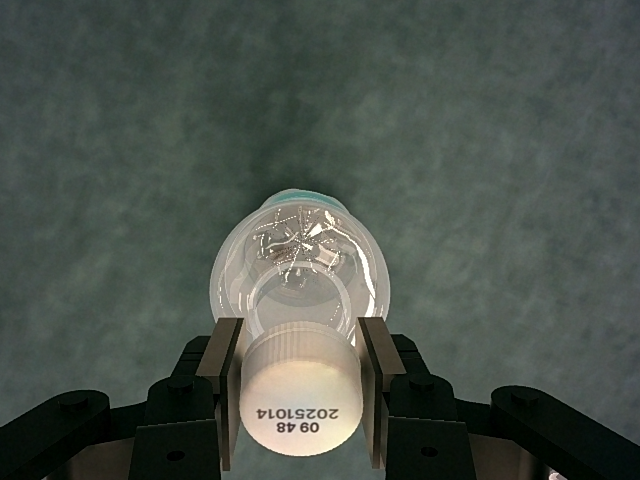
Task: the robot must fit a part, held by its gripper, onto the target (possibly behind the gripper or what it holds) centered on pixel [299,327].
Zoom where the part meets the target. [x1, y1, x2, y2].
[150, 190, 440, 480]
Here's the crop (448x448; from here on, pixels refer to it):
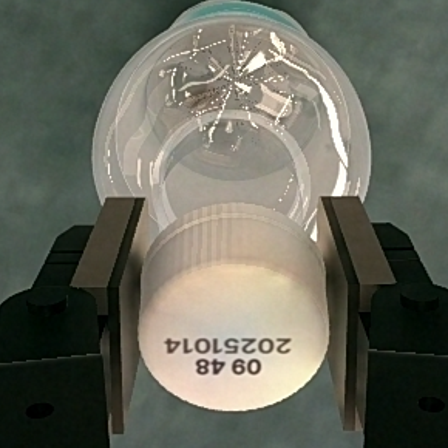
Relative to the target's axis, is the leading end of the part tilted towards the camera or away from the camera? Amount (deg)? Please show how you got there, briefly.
Leading end at (233, 280)
10 mm back along its center line: (233, 320)
If it were straight, that would be at (233, 303)
The difference has a component of 18.0 px away from the camera
At about 6.19 px/mm, that's 18.0 / 6.19 = 2.9 mm
Its tail end leans asin(2.9 / 10) = 17° that way, so its leading end points towards the camera
Answer: 17 deg towards
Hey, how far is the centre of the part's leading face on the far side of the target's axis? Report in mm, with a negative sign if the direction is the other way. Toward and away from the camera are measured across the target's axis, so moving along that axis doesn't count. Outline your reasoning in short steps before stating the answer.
Leading end at (233, 280), target at (230, 212)
Gap along the axis ≈ 5.8 mm
Pushed straight on, it lands at (234, 268)
Its miss has a component of 55.5 px away from the camera
Scale that way ≈ 5.67 px/mm
Offset = 55.5 / 5.67 = 9.8 mm
Answer: 9.8
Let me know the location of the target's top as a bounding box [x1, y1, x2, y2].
[156, 140, 303, 283]
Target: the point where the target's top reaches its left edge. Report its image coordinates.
(156, 211)
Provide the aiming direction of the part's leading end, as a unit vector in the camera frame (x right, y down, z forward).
[-0.03, -0.42, 0.91]
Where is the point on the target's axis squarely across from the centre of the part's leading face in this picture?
(229, 222)
